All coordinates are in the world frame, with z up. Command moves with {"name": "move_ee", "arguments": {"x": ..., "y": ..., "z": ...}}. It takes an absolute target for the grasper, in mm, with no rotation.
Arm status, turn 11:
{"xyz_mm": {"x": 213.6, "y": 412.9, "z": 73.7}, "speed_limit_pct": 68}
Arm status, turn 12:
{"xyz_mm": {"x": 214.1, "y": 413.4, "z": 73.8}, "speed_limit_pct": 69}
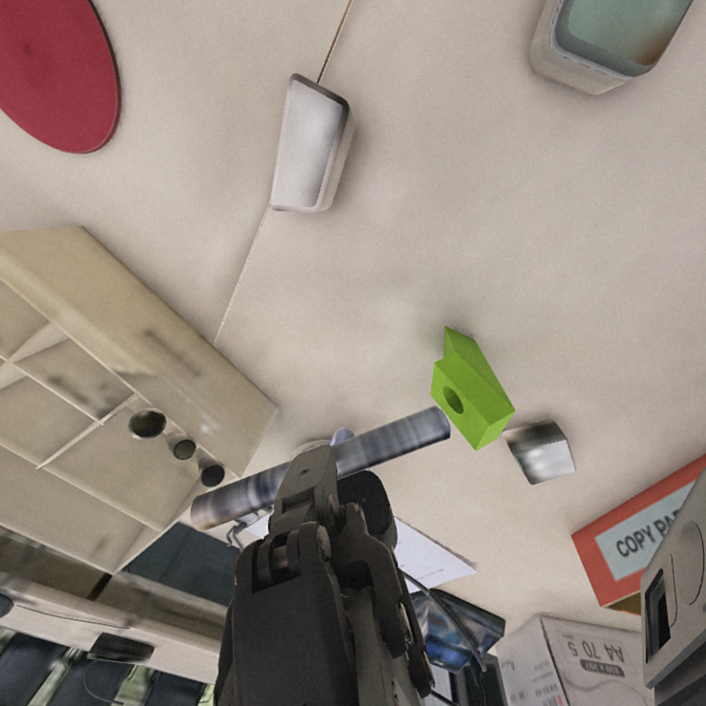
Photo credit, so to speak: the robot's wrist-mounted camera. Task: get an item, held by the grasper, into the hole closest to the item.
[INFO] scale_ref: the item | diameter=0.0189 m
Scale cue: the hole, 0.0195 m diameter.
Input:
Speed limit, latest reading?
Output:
69%
